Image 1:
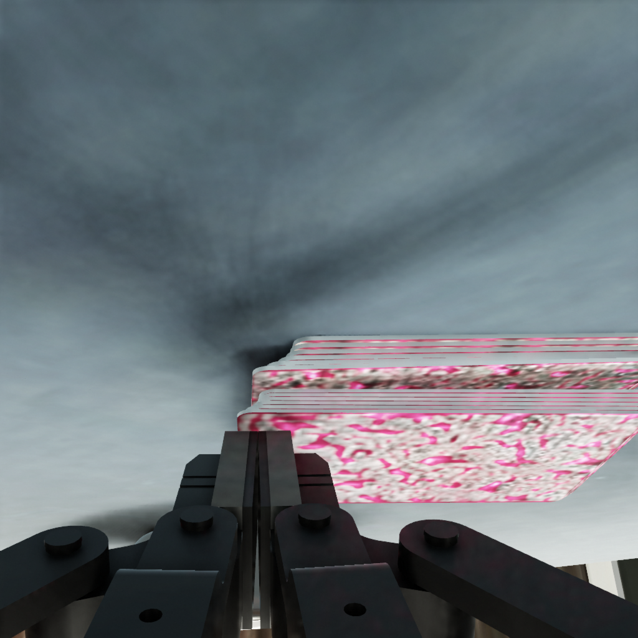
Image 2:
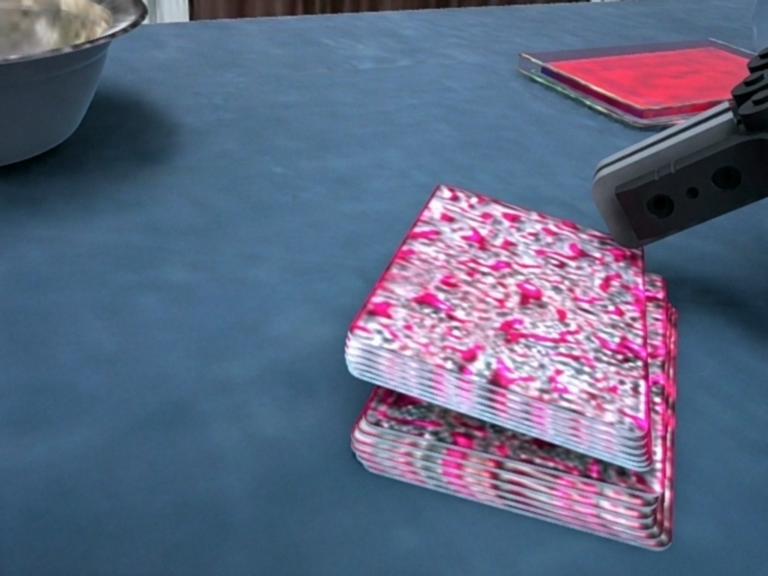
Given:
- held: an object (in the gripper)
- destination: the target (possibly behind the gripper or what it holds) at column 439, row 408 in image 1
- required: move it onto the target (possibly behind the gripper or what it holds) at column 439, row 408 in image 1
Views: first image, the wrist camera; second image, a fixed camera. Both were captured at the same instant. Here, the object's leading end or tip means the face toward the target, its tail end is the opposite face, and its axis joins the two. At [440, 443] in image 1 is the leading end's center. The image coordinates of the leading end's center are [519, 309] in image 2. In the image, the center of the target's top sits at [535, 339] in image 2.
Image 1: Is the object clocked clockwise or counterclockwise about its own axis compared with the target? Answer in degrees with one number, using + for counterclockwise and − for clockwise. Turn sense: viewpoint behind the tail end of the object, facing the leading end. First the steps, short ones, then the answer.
Across its leading end, its midline runs from [258, 444] to [617, 443]
Matched to the target, that would run from [258, 441] to [614, 446]
So it's rolled about 2° counterclockwise
Answer: 2
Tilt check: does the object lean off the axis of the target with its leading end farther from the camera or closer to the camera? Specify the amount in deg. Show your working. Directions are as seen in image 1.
If it were straight, the object would be seen about 77° from end-on
It's seen about 68° from end-on
Its tail end leans 77 - 68 = 9° closer to the camera, so its leading end points farther from the camera
Answer: 9 deg farther
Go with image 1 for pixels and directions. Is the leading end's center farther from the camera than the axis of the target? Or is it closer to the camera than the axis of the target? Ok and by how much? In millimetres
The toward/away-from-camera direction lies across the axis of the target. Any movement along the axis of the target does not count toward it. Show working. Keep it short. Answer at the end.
Image 1: leading end at [440, 443], target at [439, 408]
Image 2: leading end at [519, 309], target at [535, 339]
Let g be the gap along the axis, d the offset away from image 1's camera, and s the offset to the right in image 1
s ≈ -0.8 mm
In image 1 it looks 8.6 mm out along the axis: 0.96 g + 0.28 d = 8.6
In image 2 it looks -4.9 mm across the axis (right is positive): -0.97 d + 0.24 s = -4.9
Solving: g = 7.5 mm, d = 4.9 mm
Answer: 4.9 mm farther
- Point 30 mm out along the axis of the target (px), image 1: [456, 537]
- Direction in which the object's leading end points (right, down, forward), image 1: [-0.03, -0.85, 0.53]
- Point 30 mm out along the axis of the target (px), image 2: [557, 224]
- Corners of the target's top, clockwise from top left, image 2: [455, 234], [669, 275], [664, 509], [349, 428]
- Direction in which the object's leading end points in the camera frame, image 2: [-0.20, 0.84, 0.50]
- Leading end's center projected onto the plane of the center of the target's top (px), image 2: [514, 336]
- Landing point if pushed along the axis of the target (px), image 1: [436, 413]
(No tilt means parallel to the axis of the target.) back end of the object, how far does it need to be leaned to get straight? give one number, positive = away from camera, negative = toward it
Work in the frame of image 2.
-2°
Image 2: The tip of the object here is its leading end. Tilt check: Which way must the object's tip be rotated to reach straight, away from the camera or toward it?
The tip must be rotated 2° away from the camera.
